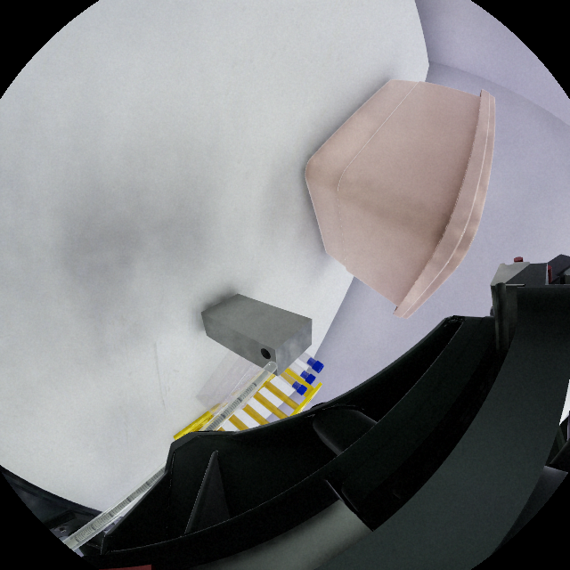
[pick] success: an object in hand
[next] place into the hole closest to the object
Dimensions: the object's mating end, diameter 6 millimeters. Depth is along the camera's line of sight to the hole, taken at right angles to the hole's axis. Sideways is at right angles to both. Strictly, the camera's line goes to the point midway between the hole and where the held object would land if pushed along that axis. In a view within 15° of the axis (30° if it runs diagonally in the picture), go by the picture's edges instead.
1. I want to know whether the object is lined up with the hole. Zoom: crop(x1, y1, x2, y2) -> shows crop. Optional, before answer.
crop(240, 330, 340, 430)
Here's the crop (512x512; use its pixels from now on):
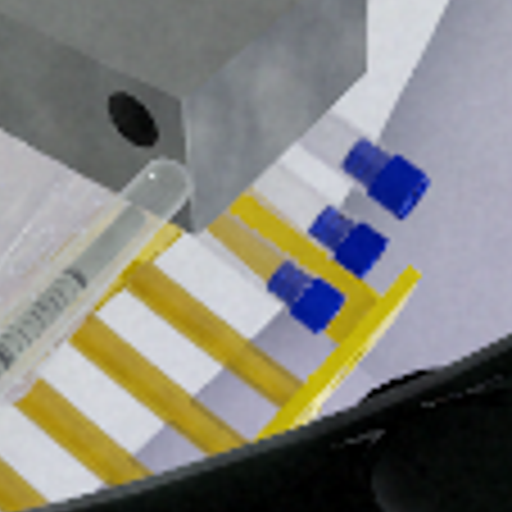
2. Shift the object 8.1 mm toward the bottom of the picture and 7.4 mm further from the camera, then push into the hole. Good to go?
Not yet. That move goes the wrong way. Swing the object's rear end 4.8 degrees toward the top of the picture, pivoting on its leading end. Move the object 8.1 mm toward the top of the picture and 7.4 mm further from the camera. Then slide it straight in.
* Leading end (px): (177, 171)
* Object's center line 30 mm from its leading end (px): (11, 345)
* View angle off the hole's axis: 57.5 degrees
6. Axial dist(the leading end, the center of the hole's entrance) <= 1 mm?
No
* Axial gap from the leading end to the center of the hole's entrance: 4.6 mm
